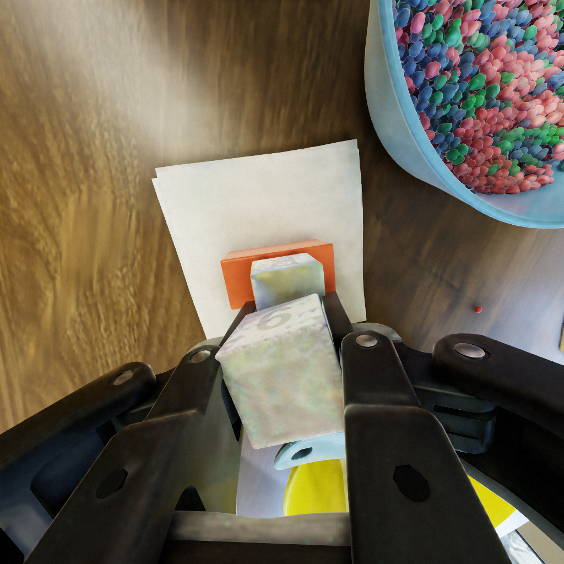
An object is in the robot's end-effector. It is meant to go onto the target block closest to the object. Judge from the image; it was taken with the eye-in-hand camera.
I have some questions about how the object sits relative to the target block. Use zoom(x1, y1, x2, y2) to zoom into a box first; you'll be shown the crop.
zoom(130, 200, 370, 440)
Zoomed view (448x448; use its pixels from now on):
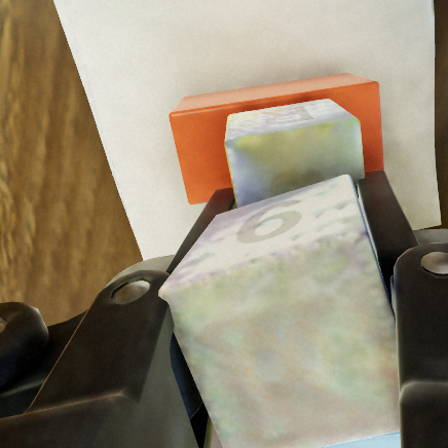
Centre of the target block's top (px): (302, 193)
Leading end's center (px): (302, 257)
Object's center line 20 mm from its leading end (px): (297, 314)
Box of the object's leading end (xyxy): [213, 171, 391, 334]
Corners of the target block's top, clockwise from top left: (223, 141), (361, 117), (371, 239), (247, 263)
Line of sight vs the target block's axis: 24°
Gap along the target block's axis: 8 mm
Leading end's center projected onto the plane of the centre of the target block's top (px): (297, 239)
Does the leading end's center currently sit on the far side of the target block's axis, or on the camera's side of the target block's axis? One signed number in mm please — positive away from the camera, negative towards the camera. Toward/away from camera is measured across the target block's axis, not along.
11
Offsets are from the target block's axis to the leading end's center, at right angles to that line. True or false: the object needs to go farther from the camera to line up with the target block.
False
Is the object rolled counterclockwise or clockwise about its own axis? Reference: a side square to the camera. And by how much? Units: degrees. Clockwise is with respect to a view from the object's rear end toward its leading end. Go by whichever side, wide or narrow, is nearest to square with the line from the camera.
23° counterclockwise
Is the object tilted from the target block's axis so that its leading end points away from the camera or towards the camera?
Away
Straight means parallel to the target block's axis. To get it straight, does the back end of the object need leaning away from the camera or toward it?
Away from the camera
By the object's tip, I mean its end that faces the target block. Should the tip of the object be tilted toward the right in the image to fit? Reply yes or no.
no
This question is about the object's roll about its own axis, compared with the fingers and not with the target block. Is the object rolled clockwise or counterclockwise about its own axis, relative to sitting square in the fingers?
Counterclockwise
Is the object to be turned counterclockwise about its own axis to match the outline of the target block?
No
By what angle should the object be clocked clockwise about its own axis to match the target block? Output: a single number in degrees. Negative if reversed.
11
